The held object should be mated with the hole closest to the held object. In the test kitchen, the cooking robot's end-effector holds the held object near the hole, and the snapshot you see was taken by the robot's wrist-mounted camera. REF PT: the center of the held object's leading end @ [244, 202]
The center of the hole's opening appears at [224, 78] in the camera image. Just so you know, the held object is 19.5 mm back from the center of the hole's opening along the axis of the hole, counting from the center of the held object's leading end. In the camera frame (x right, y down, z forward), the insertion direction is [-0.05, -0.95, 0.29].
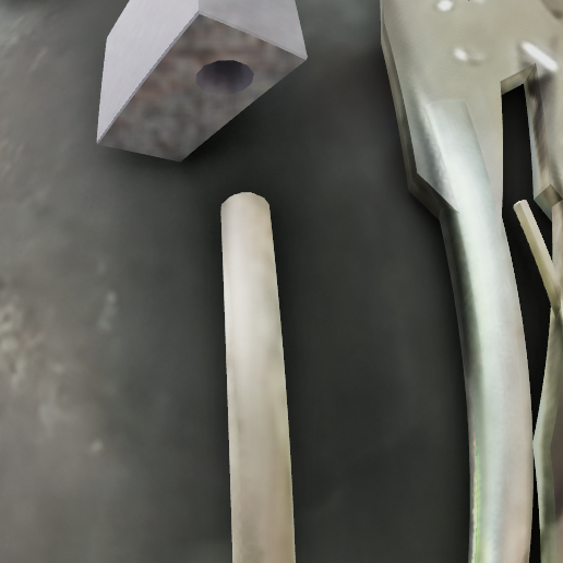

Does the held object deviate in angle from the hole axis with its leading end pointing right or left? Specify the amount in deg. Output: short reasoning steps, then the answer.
Leading end at [244, 202]
50 mm back along its center line: [259, 456]
If it were straight, that would be at [259, 450]
The difference has a component of 1.3 px left
At about 5.62 px/mm, that's 1.3 / 5.62 = 0.2 mm
Its rear end leans asin(0.2 / 50) = 0° that way
Final answer: 0°

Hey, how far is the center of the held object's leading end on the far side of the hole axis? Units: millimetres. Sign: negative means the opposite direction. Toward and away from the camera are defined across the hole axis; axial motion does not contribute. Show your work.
Leading end at [244, 202], hole at [224, 78]
Gap along the axis ≈ 19.5 mm
Pushed straight in, it lands at [238, 122]
Its miss has a component of 45.3 px to the far side
Scale that way ≈ 2.64 px/mm
Offset = 45.3 / 2.64 = 17.2 mm
Final answer: 17.2

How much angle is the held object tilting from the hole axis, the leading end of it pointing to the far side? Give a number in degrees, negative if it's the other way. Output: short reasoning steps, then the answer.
If it were straight, the held object would be seen about 69° from end-on
It's seen about 56° from end-on
Its rear end leans 69 - 56 = 13° to the near side, so its leading end points to the far side
Final answer: 13
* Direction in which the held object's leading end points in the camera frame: [-0.03, -0.86, 0.51]
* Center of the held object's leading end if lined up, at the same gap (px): [231, 168]
